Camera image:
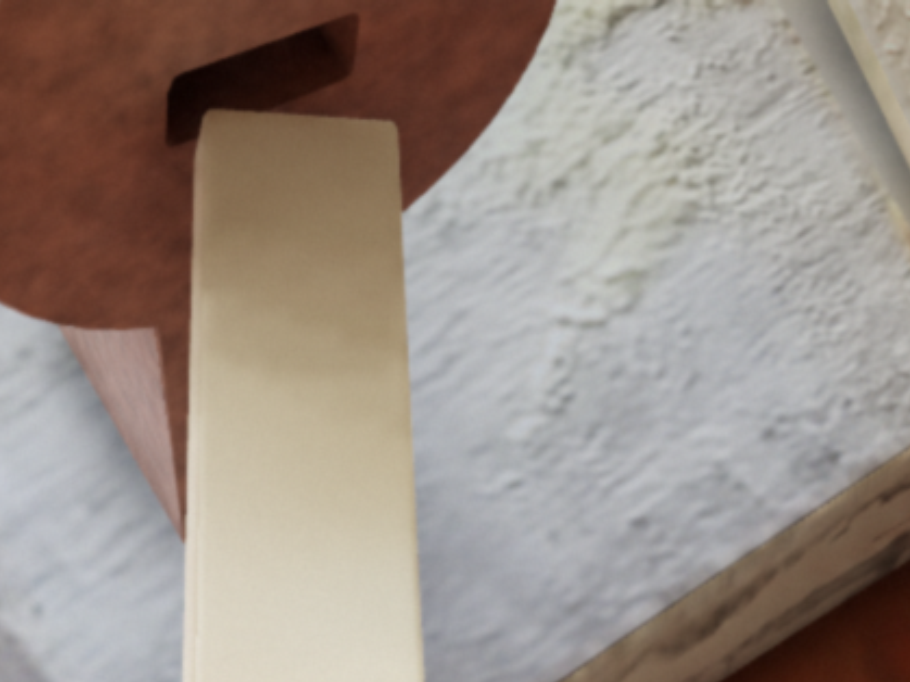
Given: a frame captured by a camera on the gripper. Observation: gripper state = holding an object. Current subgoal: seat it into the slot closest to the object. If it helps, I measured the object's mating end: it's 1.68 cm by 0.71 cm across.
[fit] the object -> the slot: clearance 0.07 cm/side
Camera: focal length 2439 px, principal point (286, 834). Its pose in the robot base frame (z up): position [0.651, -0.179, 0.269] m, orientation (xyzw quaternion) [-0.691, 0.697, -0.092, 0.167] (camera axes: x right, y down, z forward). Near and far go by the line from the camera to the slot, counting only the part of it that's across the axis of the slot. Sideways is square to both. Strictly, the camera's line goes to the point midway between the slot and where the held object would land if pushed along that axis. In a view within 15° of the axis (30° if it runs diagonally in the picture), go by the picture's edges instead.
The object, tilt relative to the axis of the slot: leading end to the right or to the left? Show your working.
Leading end at (295, 134)
50 mm back along its center line: (305, 650)
If it were straight, that would be at (596, 596)
The difference has a component of 268.4 px to the left
At about 13.3 px/mm, that's 268.4 / 13.3 = 20.2 mm
Its tail end leans asin(20.2 / 50) = 24° that way, so its leading end points to the right
Final answer: right

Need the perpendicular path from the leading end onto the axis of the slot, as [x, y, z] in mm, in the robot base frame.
[0.1, -0.2, -0.4]

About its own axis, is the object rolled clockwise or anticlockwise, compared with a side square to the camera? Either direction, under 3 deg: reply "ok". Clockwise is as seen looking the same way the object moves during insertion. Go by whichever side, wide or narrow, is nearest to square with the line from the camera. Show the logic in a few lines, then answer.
Across its leading end, its midline runs from (198, 124) to (391, 144)
Square to the camera, that would run from (197, 136) to (393, 132)
So it's rolled about 10° clockwise
Final answer: clockwise

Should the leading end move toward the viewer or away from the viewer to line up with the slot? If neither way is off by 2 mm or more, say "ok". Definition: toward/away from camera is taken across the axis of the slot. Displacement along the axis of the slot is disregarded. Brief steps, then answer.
Leading end at (295, 134), slot at (262, 80)
Gap along the axis ≈ 6.7 mm
Pushed straight in, it lands at (258, 78)
Its miss has a component of 3.5 px toward the viewer
Scale that way ≈ 7.23 px/mm
Offset = 3.5 / 7.23 = 0.5 mm
Final answer: ok

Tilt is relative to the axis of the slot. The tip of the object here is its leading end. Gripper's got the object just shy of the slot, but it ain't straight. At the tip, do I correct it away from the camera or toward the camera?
Toward

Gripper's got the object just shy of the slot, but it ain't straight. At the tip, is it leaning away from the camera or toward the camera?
Away

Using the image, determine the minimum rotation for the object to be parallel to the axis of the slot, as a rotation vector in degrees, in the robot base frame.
[2, -4, 26]

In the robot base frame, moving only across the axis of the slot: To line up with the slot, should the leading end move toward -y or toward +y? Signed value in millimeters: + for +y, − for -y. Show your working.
Move to the right ≈ 0.2 mm, along [0.46, -0.85, 0.25]
Move away from the viewer ≈ 0.5 mm, along [0.12, -0.22, -0.97]
y: 0.2 × -0.85 + 0.5 × -0.22 = -0.3 mm
Final answer: -0.3

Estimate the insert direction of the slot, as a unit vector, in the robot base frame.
[0.88, 0.47, 0.00]

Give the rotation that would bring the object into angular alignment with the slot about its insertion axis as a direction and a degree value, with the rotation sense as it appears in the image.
anticlockwise 6 deg

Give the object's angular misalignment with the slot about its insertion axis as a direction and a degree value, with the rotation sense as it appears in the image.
clockwise 6 deg

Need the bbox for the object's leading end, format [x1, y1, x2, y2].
[193, 97, 399, 170]

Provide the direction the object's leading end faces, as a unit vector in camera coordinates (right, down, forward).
[-0.01, -0.90, 0.44]

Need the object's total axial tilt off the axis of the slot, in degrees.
27 deg
